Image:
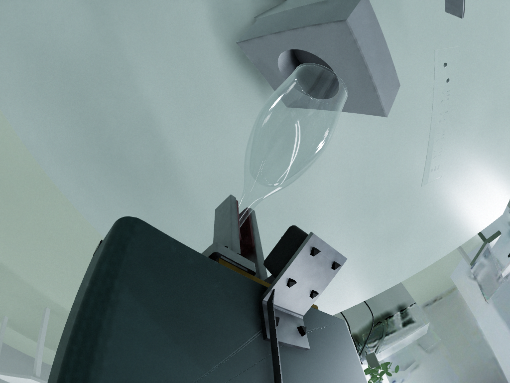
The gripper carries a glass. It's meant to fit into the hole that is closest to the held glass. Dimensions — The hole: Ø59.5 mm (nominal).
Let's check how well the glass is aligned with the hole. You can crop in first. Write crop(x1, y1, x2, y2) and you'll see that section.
crop(180, 30, 410, 260)
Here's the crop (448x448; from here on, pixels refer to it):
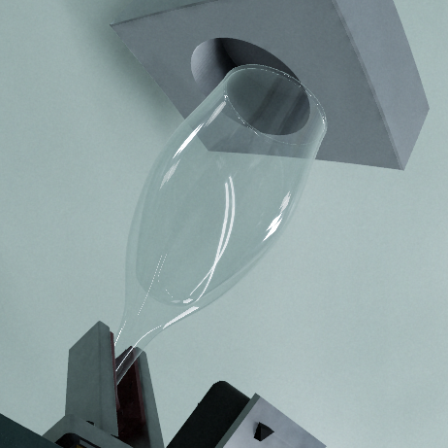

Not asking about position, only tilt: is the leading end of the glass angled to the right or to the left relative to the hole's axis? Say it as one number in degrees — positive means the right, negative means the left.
0

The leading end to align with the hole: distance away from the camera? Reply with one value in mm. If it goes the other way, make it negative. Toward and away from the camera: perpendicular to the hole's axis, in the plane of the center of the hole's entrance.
8

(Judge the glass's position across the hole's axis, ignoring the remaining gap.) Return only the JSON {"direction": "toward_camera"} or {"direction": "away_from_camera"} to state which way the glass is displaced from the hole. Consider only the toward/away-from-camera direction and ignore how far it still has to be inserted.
{"direction": "toward_camera"}

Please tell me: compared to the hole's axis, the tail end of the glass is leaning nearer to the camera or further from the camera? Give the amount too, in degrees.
0°

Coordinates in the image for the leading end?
x=274, y=106

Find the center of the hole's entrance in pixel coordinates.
x=248, y=89

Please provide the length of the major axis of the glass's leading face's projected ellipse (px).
115

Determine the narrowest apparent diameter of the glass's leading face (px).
66

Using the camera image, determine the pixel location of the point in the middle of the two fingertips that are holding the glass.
x=107, y=352

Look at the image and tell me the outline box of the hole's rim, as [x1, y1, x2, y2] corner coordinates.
[191, 37, 309, 135]

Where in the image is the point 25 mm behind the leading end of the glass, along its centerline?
x=248, y=148

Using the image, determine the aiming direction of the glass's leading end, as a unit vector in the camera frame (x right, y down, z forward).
[0.52, -0.84, 0.16]

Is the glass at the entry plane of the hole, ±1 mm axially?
No

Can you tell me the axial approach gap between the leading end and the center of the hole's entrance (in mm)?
6

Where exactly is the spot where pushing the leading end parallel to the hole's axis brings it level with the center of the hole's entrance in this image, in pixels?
x=280, y=97
